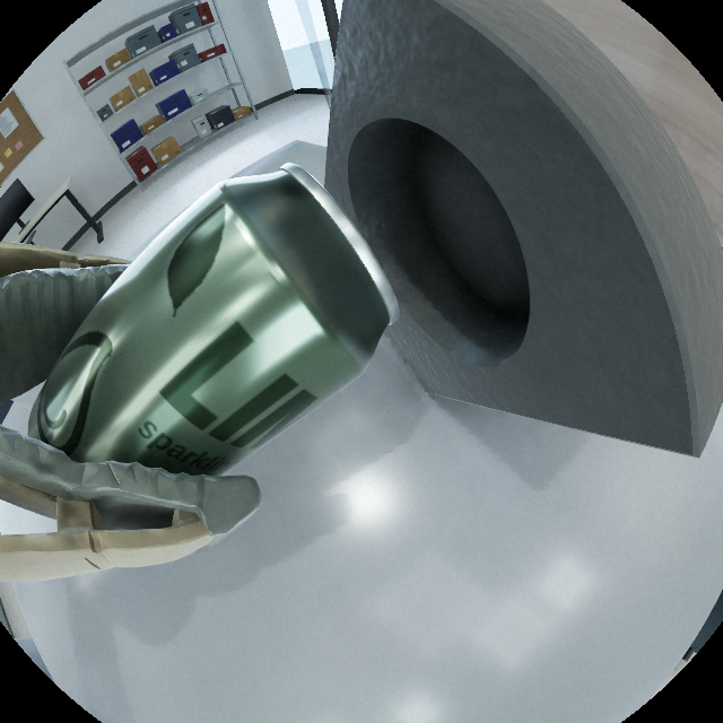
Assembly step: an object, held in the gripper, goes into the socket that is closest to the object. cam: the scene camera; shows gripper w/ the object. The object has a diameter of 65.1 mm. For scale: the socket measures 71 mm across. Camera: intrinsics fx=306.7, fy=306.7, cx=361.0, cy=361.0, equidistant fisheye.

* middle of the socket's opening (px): (419, 252)
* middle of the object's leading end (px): (341, 242)
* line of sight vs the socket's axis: 63.1°
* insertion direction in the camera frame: [0.84, -0.53, 0.12]
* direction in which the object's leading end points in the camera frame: [0.81, -0.59, -0.02]
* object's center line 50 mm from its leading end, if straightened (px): (186, 338)
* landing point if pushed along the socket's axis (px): (384, 220)
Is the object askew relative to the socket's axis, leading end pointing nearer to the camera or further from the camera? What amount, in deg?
nearer, 6.7°
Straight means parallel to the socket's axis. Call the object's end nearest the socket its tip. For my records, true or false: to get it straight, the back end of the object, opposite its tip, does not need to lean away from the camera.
True
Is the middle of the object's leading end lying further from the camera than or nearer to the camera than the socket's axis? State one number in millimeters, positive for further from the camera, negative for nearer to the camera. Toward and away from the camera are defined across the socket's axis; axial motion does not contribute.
10
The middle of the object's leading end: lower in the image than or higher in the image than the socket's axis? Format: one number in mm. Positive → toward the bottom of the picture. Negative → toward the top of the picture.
-12
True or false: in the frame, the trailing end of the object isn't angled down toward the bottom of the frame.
False
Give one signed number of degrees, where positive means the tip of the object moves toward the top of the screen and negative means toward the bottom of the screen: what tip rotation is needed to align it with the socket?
-6.1
